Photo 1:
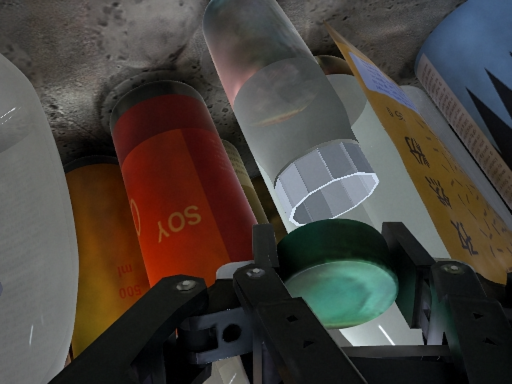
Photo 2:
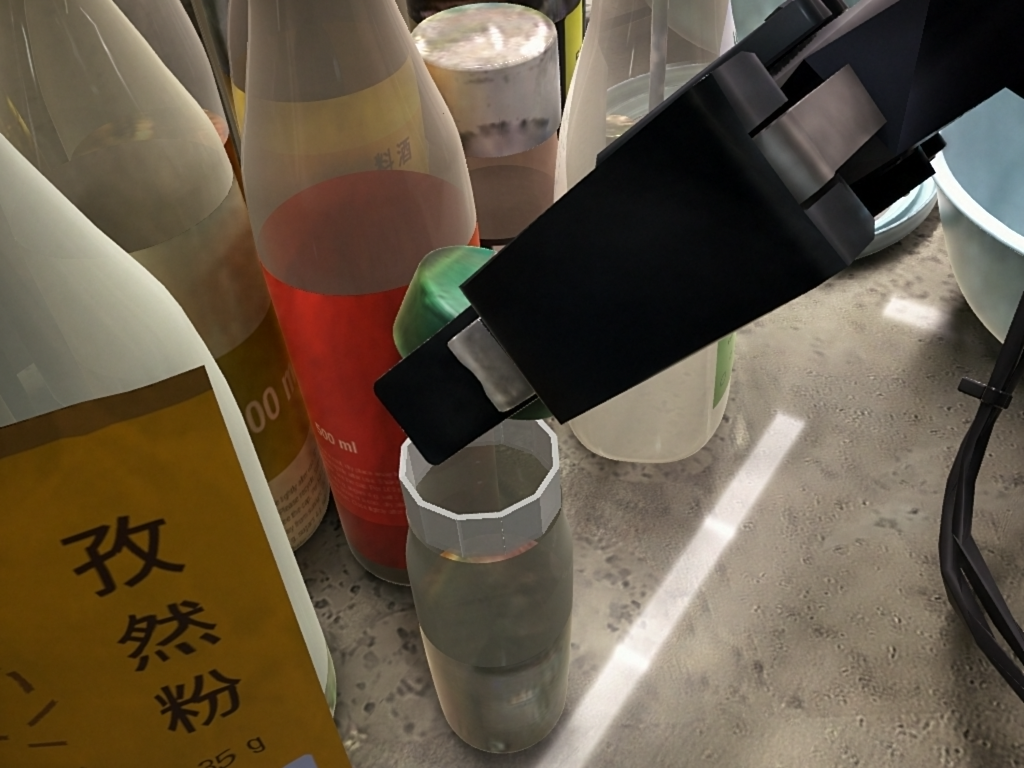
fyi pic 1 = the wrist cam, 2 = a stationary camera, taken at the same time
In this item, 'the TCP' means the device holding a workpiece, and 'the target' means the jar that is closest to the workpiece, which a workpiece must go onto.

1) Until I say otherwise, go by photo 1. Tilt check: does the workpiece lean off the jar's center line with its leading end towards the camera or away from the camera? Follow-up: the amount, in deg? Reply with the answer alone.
away, 25.4°
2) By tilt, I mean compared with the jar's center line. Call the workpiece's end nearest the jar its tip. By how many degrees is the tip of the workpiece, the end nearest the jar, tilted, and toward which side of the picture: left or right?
11.0° to the right
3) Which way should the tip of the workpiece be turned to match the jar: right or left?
Left
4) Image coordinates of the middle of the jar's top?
[334, 200]
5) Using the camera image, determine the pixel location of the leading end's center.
[328, 257]
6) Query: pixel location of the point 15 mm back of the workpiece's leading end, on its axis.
[334, 292]
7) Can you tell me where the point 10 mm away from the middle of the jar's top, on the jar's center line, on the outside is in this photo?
[346, 223]
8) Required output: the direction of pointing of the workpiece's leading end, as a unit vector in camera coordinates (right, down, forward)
[-0.03, -0.67, 0.74]
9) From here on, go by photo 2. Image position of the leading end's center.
[482, 360]
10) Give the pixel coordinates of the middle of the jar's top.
[479, 456]
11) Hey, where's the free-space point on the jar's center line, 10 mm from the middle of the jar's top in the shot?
[474, 425]
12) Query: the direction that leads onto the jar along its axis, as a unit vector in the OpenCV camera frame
[0.07, 0.72, 0.69]
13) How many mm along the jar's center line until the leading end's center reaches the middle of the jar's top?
18.9 mm
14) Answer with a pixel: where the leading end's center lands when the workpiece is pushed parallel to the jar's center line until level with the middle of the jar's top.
[489, 421]
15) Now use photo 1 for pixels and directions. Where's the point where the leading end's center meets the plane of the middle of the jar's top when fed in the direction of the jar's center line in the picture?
[306, 212]
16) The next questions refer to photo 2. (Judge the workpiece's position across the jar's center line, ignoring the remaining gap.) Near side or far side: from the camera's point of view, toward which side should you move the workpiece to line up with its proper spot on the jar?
Near side
